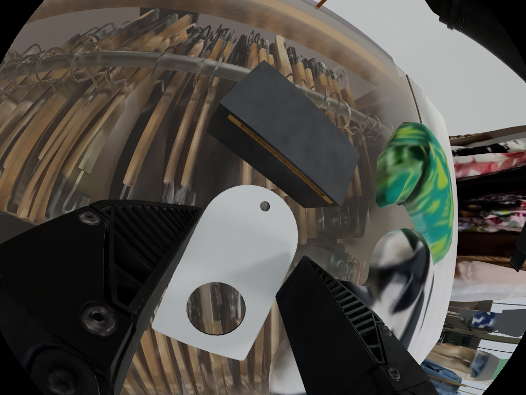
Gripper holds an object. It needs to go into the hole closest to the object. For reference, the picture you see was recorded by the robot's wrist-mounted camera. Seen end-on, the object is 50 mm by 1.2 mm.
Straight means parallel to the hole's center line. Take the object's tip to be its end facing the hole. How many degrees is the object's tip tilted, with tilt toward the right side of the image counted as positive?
-5°
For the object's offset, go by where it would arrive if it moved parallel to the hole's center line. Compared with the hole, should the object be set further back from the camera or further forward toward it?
Further forward
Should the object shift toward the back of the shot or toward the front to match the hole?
Toward the front
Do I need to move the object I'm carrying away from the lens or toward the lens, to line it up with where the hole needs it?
I need to move it toward the lens.
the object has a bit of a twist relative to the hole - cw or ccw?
ccw
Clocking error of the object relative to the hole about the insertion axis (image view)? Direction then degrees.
CCW 9 deg
